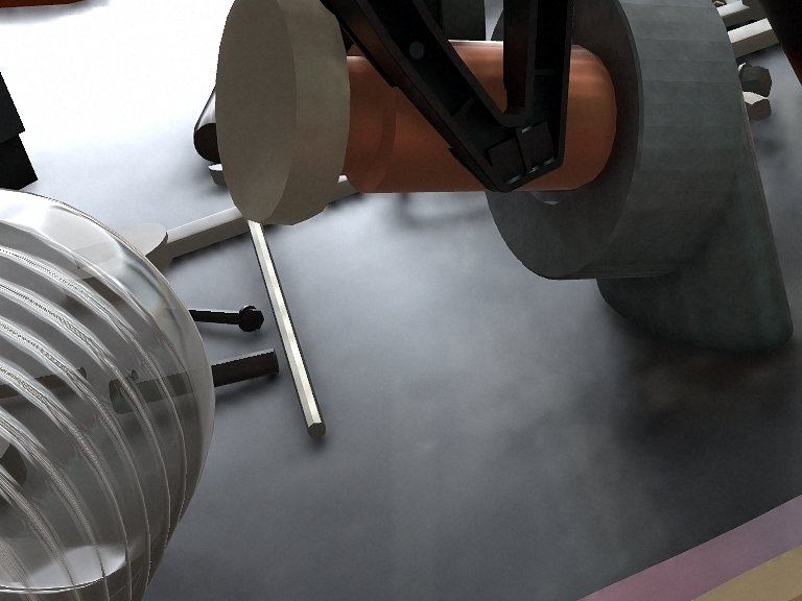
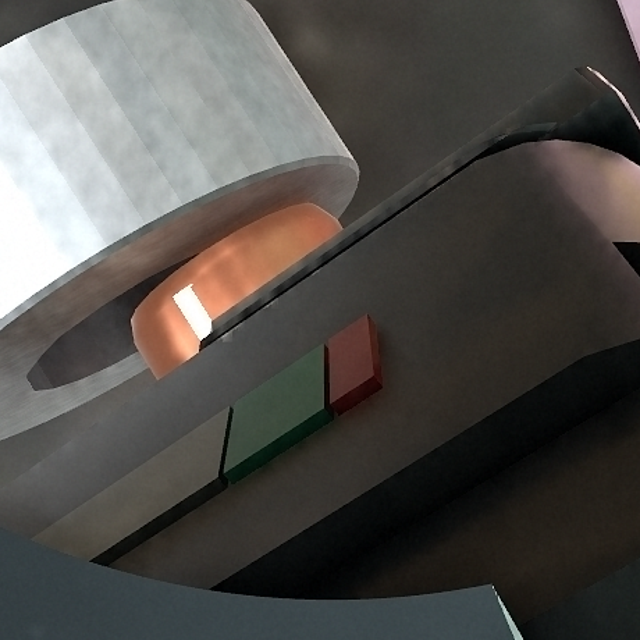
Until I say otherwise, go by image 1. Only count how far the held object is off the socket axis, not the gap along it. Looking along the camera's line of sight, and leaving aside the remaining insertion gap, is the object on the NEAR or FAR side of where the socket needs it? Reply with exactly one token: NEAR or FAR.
NEAR
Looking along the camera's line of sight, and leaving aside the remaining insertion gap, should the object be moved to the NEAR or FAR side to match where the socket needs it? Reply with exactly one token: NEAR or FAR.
FAR
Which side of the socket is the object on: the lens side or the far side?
the lens side
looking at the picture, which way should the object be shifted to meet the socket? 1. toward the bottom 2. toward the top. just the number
1
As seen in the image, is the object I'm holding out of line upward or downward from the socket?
upward
